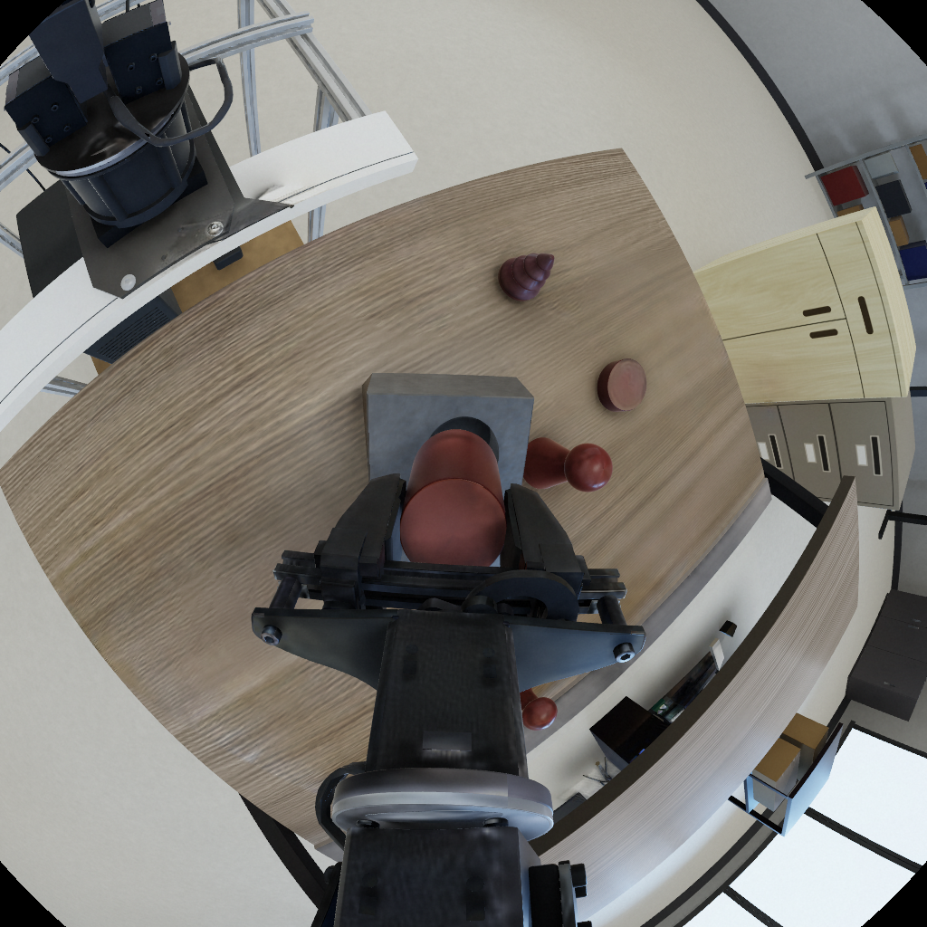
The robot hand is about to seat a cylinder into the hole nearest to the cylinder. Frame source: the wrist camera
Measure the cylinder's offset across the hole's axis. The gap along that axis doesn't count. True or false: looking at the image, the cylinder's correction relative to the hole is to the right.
True
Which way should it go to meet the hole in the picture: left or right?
Right
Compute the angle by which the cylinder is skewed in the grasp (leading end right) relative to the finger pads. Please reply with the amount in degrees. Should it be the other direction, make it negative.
-1
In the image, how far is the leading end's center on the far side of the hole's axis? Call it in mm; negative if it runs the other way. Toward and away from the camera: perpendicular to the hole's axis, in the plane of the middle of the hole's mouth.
-8
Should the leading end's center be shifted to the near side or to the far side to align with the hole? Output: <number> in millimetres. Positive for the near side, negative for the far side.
-8
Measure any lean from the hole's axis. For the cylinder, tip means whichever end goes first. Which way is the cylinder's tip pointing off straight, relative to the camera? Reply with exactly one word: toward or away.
away
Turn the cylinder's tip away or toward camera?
toward
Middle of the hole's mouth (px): (461, 458)
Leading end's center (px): (454, 475)
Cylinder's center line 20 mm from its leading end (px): (454, 501)
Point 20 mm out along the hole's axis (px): (467, 478)
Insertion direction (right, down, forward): [-0.12, -0.45, 0.88]
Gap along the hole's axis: 30 mm
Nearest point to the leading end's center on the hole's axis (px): (470, 489)
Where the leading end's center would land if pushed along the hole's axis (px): (448, 445)
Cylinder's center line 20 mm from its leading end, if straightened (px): (460, 501)
